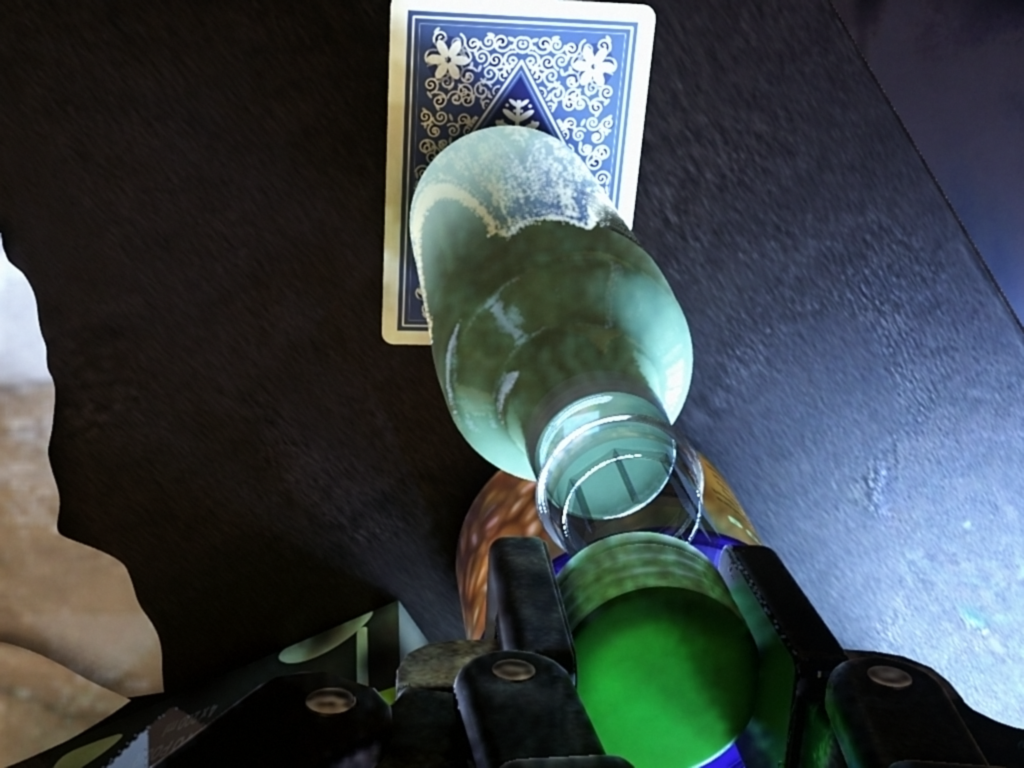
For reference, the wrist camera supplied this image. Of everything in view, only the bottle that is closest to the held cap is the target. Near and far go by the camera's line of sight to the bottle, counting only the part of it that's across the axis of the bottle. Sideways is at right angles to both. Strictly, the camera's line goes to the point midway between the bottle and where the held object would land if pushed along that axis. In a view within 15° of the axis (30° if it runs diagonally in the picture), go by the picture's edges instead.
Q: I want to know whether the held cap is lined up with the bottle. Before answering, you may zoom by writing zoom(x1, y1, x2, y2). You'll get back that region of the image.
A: zoom(430, 360, 830, 760)
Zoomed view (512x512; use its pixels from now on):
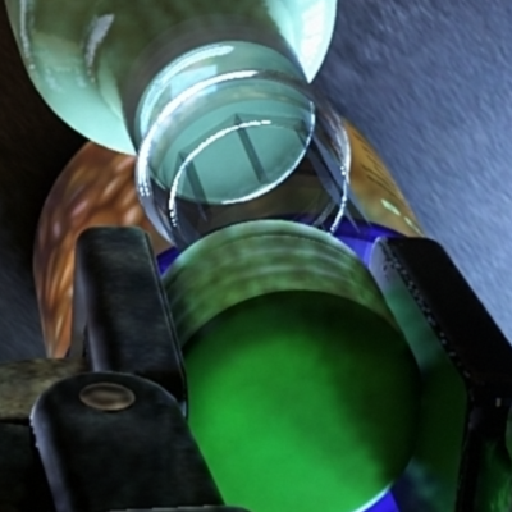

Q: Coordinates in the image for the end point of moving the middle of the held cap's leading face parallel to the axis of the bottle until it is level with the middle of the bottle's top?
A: (246, 289)

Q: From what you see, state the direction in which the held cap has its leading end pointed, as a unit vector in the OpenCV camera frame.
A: [-0.05, -0.25, 0.97]

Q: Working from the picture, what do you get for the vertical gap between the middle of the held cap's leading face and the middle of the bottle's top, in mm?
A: 8 mm

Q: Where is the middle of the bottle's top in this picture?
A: (279, 252)

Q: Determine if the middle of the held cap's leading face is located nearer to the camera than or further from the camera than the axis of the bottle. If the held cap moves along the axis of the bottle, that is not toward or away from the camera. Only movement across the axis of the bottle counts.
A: further

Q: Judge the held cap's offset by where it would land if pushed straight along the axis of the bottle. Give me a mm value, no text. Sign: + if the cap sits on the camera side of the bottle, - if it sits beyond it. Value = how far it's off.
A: -3

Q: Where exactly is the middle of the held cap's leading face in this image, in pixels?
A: (263, 334)

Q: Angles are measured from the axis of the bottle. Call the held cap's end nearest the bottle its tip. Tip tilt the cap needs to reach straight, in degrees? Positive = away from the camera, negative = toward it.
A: -12°

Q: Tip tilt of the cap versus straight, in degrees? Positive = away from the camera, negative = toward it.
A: +12°

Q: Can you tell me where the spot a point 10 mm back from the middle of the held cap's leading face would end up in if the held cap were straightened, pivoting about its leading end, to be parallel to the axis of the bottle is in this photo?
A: (286, 394)

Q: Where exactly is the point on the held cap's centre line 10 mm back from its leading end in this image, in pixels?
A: (279, 378)

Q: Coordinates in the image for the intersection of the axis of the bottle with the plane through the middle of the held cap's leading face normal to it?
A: (297, 296)
